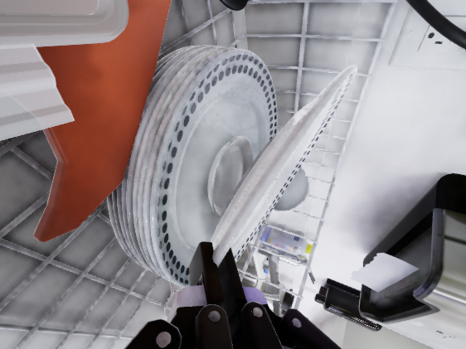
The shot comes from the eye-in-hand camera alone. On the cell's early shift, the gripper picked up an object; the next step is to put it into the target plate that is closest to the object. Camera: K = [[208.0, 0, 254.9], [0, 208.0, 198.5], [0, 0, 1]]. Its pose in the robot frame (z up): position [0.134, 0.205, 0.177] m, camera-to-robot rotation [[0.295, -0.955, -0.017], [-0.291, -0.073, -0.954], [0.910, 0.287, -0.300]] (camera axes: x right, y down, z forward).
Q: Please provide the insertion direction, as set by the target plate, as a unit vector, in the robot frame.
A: [0.00, 0.00, -1.00]
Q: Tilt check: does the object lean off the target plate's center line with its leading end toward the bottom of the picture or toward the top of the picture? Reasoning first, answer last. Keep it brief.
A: Leading end at (254, 184)
20 mm back along its center line: (270, 194)
If it were straight, that would be at (271, 189)
The difference has a component of 5.4 px toward the bottom of the picture
At about 0.93 px/mm, that's 5.4 / 0.93 = 5.8 mm
Its tail end leans asin(5.8 / 20) = 17° that way, so its leading end points toward the top of the picture
=> up
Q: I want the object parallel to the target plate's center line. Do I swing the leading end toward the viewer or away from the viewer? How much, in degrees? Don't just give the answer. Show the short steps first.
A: If it were straight, the object would be seen about 71° from end-on
It's seen about 81° from end-on
Its tail end leans 81 - 71 = 10° away from the viewer, so its leading end points toward the viewer
=> away, 10 degrees
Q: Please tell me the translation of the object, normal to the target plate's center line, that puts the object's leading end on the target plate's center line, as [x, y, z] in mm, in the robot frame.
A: [0.4, -22.6, 0.0]
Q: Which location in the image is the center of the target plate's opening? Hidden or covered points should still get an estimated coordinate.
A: (239, 181)
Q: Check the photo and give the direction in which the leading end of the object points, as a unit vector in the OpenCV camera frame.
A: [-0.82, -0.55, 0.12]
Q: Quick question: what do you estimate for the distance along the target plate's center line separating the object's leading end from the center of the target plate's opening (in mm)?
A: 28.5 mm
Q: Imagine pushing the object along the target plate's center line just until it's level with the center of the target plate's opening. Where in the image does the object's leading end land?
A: (232, 178)
